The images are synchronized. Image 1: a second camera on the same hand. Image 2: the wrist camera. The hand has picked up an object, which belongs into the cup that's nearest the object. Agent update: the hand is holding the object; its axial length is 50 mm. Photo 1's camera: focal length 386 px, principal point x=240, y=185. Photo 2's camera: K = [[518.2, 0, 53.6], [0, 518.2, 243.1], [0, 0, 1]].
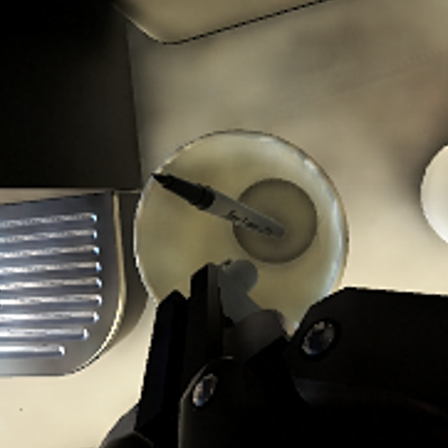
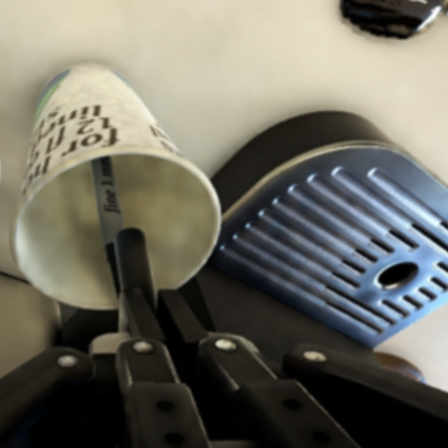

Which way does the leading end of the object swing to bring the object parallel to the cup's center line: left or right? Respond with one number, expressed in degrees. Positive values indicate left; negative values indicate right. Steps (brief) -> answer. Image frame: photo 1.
Leading end at x=242, y=275
10 mm back along its center line: x=236, y=280
If it were straight, that would be at x=235, y=282
The difference has a component of 0.7 px right
At about 2.91 px/mm, that's 0.7 / 2.91 = 0.2 mm
Its tail end leans asin(0.2 / 10) = 1° that way, so its leading end points left
Answer: -1

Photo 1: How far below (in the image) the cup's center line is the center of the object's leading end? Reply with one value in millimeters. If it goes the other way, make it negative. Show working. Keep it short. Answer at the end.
Leading end at x=242, y=275, cup at x=233, y=238
Gap along the axis ≈ 14.8 mm
Pushed straight in, it lands at x=250, y=267
Its miss has a component of 28.6 px down in the image
Scale that way ≈ 2.51 px/mm
Offset = 28.6 / 2.51 = 11.4 mm
Answer: 11.4

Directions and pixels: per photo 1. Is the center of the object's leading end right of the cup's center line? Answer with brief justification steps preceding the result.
Leading end at x=242, y=275, cup at x=233, y=238
Gap along the axis ≈ 14.8 mm
Pushed straight in, it lands at x=250, y=267
Its miss has a component of 16.3 px right
Scale that way ≈ 2.44 px/mm
Offset = 16.3 / 2.44 = 6.7 mm
Answer: yes

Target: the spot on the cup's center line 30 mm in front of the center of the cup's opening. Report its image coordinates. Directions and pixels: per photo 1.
x=211, y=249

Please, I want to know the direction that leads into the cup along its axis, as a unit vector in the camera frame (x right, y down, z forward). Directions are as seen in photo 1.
[0.22, 0.01, 0.97]

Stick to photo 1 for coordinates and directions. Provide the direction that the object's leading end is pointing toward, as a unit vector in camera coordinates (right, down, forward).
[0.20, 0.06, 0.98]

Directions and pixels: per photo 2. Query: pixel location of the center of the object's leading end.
x=129, y=239

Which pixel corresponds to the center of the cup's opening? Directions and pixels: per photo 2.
x=115, y=240

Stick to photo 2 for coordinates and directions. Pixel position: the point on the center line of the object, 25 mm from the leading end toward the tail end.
x=138, y=287

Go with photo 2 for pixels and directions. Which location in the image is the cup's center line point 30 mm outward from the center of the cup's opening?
x=127, y=291

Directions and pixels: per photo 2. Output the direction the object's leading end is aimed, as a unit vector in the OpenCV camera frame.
[-0.01, -0.67, 0.74]

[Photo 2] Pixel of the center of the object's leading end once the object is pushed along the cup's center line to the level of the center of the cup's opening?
x=123, y=215

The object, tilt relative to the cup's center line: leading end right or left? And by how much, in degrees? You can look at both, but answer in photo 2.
right, 3 deg

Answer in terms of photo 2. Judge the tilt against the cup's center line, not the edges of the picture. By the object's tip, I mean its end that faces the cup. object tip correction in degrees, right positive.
-3
